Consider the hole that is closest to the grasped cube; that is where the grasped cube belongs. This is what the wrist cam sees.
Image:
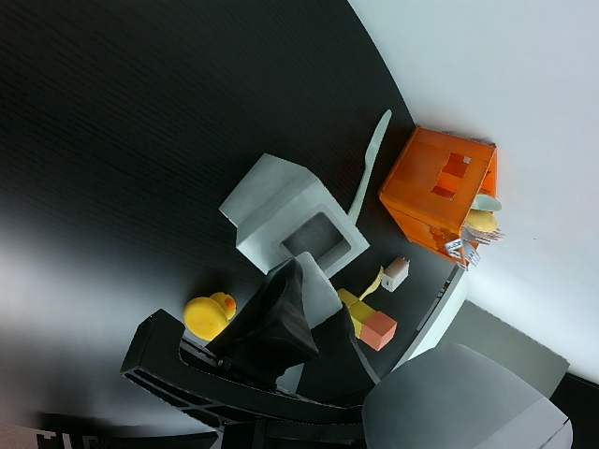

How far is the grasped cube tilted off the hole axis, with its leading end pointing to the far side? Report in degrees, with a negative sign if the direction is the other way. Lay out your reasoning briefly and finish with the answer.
Leading end at (298, 281)
20 mm back along its center line: (306, 298)
If it were straight, that would be at (304, 299)
The difference has a component of 0.7 px to the near side
At about 1.33 px/mm, that's 0.7 / 1.33 = 0.5 mm
Its tail end leans asin(0.5 / 20) = 1° that way, so its leading end points to the far side
So: 1
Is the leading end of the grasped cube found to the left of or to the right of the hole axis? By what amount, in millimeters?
Left, 18.8 mm
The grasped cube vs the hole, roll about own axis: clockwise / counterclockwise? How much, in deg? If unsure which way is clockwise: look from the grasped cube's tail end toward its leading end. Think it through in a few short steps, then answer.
Across its leading end, its midline runs from (277, 294) to (319, 266)
Matched to the hole, that would run from (279, 296) to (317, 264)
So it's rolled about 7° clockwise
So: Clockwise, 7°
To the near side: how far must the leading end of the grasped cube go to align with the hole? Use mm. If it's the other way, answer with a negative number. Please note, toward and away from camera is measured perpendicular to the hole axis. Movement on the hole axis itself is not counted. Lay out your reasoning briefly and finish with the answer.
Leading end at (298, 281), hole at (316, 247)
Gap along the axis ≈ 8.2 mm
Pushed straight in, it lands at (296, 274)
Its miss has a component of 17.5 px to the far side
Scale that way ≈ 1.3 px/mm
Offset = 17.5 / 1.3 = 13.5 mm
So: 13.5
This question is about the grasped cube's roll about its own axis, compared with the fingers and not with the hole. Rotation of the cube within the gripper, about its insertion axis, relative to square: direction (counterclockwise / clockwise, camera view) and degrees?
clockwise, 9°
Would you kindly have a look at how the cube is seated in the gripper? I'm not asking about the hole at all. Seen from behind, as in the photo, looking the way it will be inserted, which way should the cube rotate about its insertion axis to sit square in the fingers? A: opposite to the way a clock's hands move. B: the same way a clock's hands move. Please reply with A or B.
A
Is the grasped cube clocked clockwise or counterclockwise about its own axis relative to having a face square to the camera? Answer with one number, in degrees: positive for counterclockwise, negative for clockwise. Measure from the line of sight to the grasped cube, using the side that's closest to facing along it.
12
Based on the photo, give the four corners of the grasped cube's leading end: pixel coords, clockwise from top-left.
(262, 277), (306, 248), (331, 284), (291, 310)
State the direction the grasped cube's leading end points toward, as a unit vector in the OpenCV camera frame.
[-0.23, -0.32, 0.92]
